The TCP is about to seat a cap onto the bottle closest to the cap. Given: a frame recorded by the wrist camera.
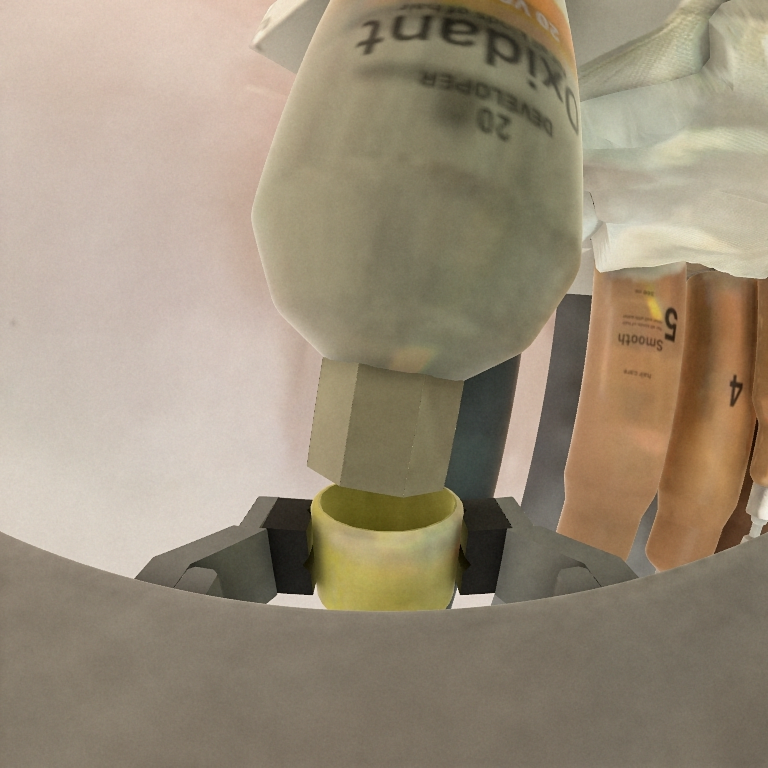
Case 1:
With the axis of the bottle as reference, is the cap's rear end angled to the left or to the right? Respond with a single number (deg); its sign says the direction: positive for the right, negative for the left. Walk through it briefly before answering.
Leading end at (387, 499)
20 mm back along its center line: (385, 572)
If it were straight, that would be at (373, 574)
The difference has a component of 12.0 px to the right
At about 4.19 px/mm, that's 12.0 / 4.19 = 2.9 mm
Its rear end leans asin(2.9 / 20) = 8° that way, so its leading end points to the left
So: +8
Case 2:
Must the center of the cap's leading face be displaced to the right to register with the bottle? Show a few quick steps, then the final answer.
Leading end at (387, 499), bottle at (376, 471)
Gap along the axis ≈ 7.5 mm
Pushed straight on, it lands at (393, 467)
Its miss has a component of 15.4 px to the right
Scale that way ≈ 4.77 px/mm
Offset = 15.4 / 4.77 = 3.2 mm
So: no
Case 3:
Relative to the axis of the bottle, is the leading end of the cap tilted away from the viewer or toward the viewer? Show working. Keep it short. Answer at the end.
Leading end at (387, 499)
20 mm back along its center line: (385, 572)
If it were straight, that would be at (373, 574)
The difference has a component of 3.1 px away from the viewer
At about 2.08 px/mm, that's 3.1 / 2.08 = 1.5 mm
Its rear end leans asin(1.5 / 20) = 4° that way, so its leading end points toward the viewer
So: toward
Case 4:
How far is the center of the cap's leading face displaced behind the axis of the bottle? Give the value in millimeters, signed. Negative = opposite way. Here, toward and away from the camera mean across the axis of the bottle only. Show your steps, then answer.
Leading end at (387, 499), bottle at (376, 471)
Gap along the axis ≈ 7.5 mm
Pushed straight on, it lands at (393, 467)
Its miss has a component of 7.0 px away from the viewer
Scale that way ≈ 1.26 px/mm
Offset = 7.0 / 1.26 = 5.6 mm
So: +5.6
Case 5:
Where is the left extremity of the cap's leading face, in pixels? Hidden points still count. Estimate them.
(312, 495)
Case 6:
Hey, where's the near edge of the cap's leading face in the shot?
(383, 536)
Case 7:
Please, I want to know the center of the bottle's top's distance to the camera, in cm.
7.7 cm
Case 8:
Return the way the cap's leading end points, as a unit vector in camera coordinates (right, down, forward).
[0.02, -0.99, -0.11]
